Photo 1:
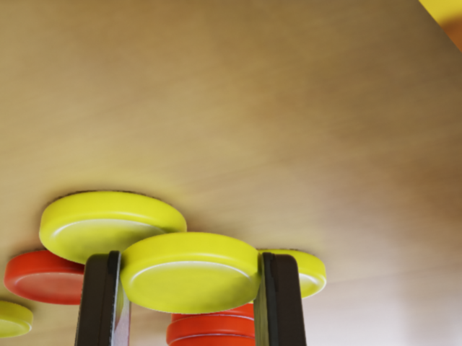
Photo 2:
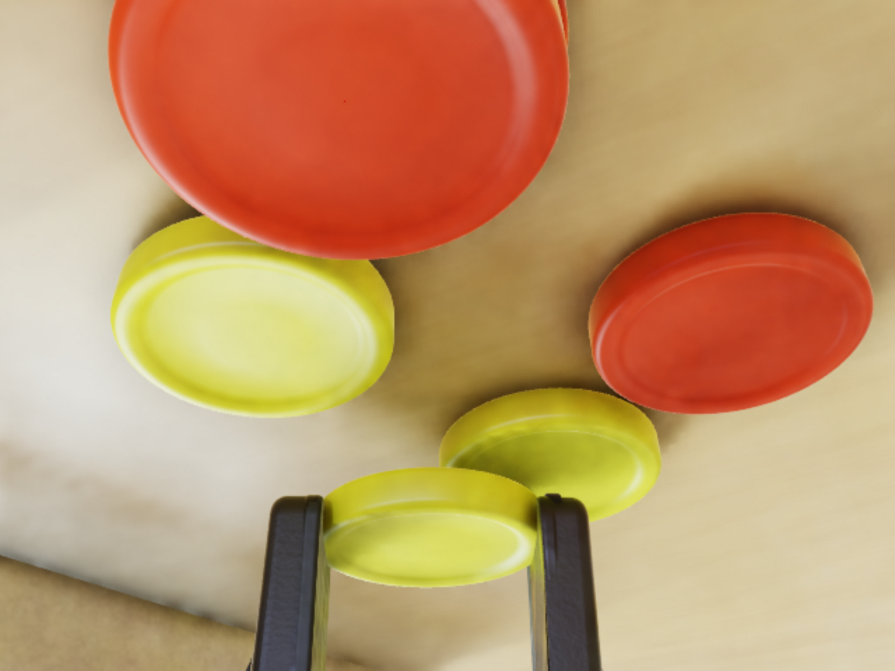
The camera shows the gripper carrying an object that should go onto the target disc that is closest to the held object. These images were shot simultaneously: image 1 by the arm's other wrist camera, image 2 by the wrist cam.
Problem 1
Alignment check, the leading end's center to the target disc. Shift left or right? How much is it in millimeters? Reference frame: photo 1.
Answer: left, 17 mm
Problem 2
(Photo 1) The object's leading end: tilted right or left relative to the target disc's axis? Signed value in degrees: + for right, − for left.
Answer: +0.5
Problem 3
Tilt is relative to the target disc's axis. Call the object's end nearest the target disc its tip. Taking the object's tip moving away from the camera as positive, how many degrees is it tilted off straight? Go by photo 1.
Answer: 4.9°
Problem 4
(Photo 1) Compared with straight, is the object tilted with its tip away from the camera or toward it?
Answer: It's tilted with its tip away from the camera.
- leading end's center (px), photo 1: (191, 264)
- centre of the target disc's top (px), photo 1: (113, 245)
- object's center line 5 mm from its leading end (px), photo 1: (191, 286)
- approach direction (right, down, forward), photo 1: [-0.02, -0.87, 0.49]
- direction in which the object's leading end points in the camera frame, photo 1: [-0.02, -0.83, 0.56]
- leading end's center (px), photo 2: (430, 513)
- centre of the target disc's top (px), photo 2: (550, 481)
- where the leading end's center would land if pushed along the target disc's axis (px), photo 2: (430, 483)
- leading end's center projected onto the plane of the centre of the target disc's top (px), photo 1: (192, 244)
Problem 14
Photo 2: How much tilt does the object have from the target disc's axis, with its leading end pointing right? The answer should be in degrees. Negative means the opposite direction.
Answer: +0.4
